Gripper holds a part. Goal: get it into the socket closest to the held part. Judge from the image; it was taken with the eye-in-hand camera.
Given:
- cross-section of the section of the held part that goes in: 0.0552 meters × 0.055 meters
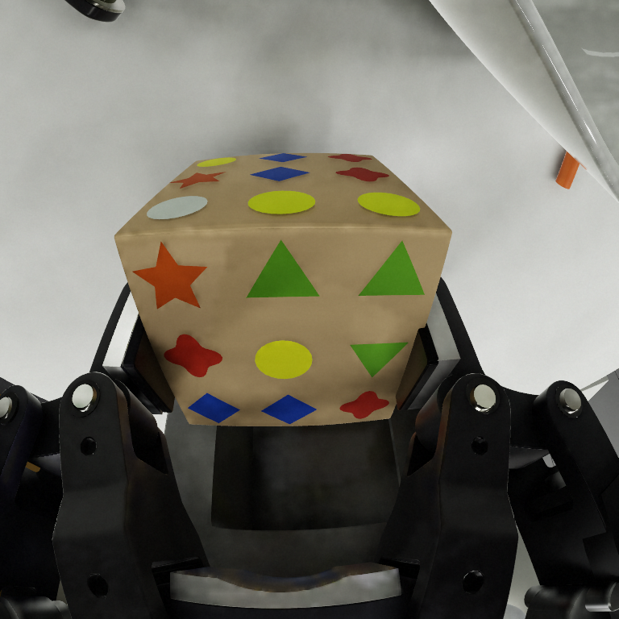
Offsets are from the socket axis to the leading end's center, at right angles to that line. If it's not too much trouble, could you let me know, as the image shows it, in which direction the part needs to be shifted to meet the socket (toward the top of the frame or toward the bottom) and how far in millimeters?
Toward the bottom of the frame, 23.0 mm
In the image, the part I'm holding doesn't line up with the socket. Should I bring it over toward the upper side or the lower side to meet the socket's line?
lower
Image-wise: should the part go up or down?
Down
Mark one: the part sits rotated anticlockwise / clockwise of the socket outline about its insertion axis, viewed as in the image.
anticlockwise
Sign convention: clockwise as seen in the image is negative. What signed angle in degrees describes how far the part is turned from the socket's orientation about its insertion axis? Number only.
2
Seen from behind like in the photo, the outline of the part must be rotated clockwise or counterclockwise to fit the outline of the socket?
clockwise
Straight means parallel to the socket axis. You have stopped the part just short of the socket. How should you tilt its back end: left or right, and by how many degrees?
Left, 14°
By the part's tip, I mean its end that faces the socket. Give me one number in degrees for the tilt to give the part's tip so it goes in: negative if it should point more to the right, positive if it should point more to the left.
-14°
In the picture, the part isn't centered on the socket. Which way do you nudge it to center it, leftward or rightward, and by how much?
Leftward, 1.2 mm
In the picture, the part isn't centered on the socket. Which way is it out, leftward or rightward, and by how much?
Rightward, 1.2 mm
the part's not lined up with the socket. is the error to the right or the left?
to the right
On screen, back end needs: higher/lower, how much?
Lower, 10°
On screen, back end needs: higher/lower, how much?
Lower, 10°
